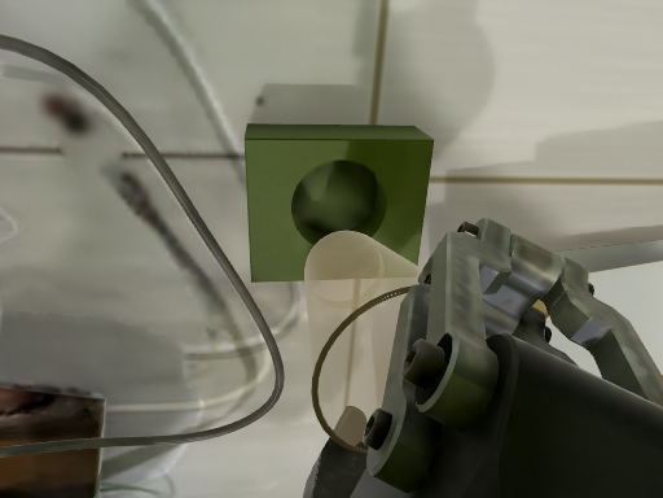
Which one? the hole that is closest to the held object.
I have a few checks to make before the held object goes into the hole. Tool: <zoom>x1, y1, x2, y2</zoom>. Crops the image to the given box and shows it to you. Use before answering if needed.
<zoom>180, 90, 490, 400</zoom>
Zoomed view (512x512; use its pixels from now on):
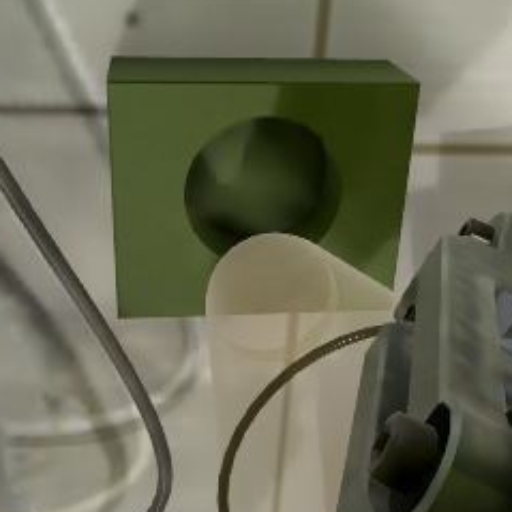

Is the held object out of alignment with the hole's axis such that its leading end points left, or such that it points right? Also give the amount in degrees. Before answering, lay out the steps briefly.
Leading end at (269, 293)
50 mm back along its center line: (318, 371)
If it were straight, that would be at (299, 388)
The difference has a component of 23.6 px right
At about 4.04 px/mm, that's 23.6 / 4.04 = 5.8 mm
Its rear end leans asin(5.8 / 50) = 7° that way, so its leading end points left
Answer: Left, 7 degrees

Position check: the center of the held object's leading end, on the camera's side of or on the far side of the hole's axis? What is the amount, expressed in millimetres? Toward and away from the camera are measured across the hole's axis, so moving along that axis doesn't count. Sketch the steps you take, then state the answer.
Leading end at (269, 293), hole at (264, 194)
Gap along the axis ≈ 5.3 mm
Pushed straight in, it lands at (267, 285)
Its miss has a component of 86.3 px away from the camera
Scale that way ≈ 2.96 px/mm
Offset = 86.3 / 2.96 = 29.2 mm
Answer: Far side, 29.2 mm

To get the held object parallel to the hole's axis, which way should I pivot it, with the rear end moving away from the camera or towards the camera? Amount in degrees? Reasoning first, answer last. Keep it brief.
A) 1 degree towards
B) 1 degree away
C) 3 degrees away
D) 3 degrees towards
If it were straight, the held object would be seen about 30° from end-on
It's seen about 27° from end-on
Its rear end leans 30 - 27 = 3° towards the camera, so its leading end points away from the camera
Answer: C
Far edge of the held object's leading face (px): (288, 346)
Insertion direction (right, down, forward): [-0.12, -0.44, 0.89]
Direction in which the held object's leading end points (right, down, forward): [-0.22, -0.35, 0.91]
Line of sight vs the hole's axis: 22 degrees
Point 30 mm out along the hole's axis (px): (280, 236)
